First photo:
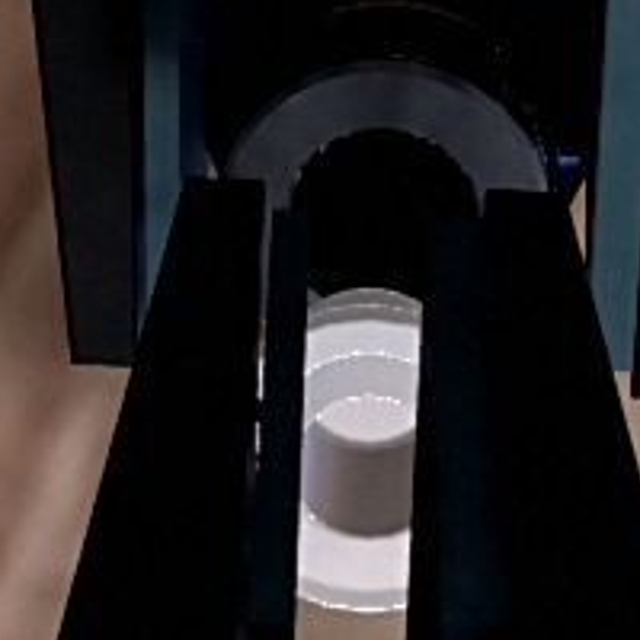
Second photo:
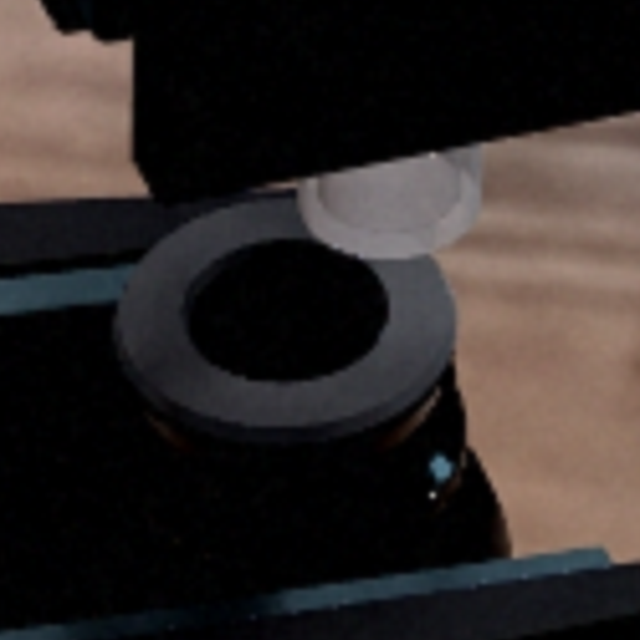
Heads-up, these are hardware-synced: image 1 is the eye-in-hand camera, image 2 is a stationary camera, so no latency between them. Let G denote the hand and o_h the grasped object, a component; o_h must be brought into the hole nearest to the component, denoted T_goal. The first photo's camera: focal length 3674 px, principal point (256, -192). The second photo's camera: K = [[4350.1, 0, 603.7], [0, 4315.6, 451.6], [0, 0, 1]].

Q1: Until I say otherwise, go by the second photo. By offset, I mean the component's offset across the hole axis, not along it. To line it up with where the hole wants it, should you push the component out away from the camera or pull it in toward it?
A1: Pull in

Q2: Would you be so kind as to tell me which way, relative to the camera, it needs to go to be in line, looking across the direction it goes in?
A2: Toward the camera

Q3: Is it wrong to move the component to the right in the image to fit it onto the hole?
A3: Yes
